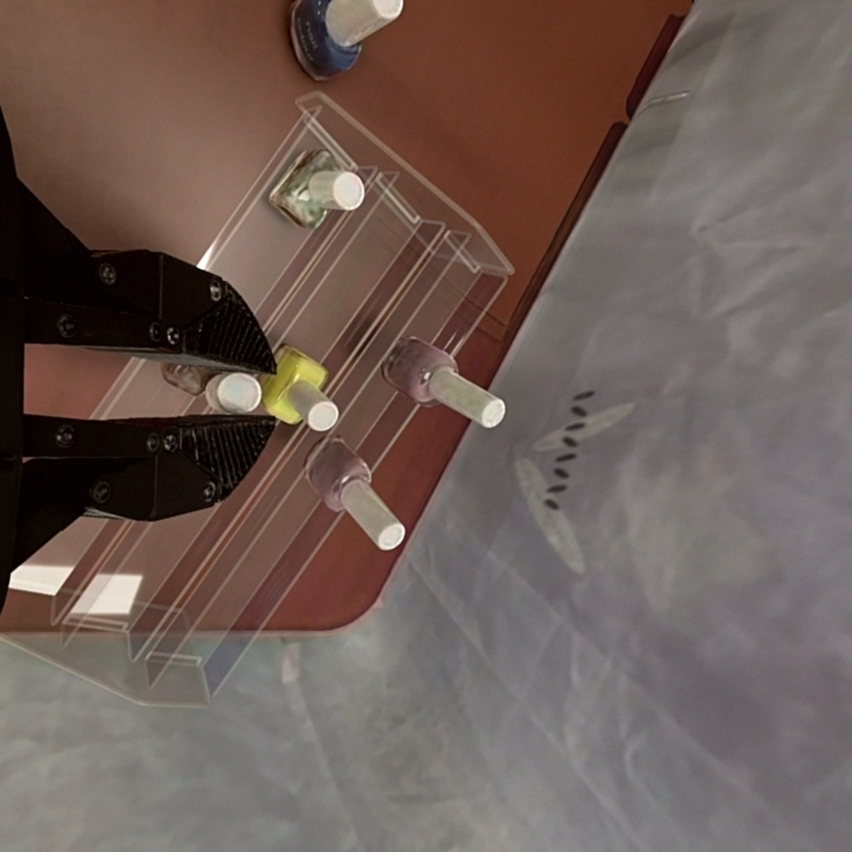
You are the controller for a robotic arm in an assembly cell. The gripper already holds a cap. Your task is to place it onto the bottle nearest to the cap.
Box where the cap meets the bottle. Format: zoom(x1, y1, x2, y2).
zoom(150, 340, 290, 480)
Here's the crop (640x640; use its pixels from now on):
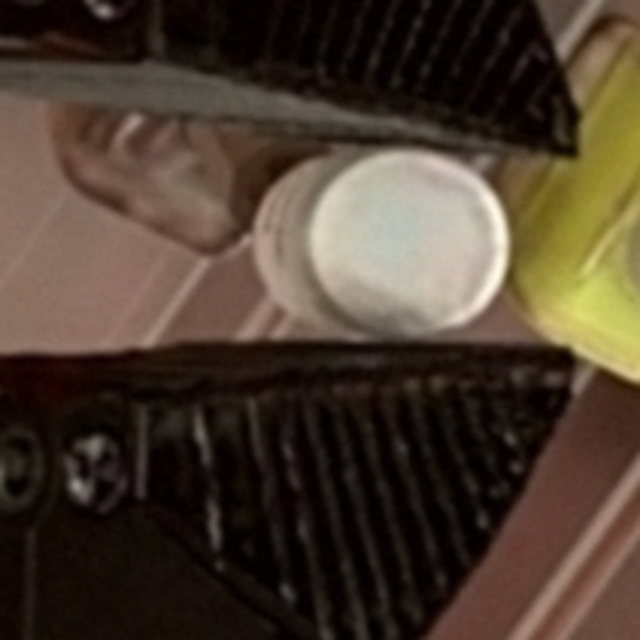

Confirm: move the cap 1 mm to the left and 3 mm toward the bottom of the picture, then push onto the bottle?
No. Tilt the cap's tail end 20.1° toward the bottom of the picture, pivoting on its leading end. Then make that move, and push it straight on.
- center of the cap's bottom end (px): x=349, y=244
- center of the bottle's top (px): x=292, y=196
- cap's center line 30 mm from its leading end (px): x=408, y=243
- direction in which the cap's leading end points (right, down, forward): [-0.52, -0.06, 0.85]
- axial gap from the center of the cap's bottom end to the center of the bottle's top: 24 mm
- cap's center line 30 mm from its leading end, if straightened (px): x=431, y=368
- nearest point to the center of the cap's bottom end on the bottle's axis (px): x=344, y=279
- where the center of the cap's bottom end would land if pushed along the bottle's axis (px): x=297, y=163
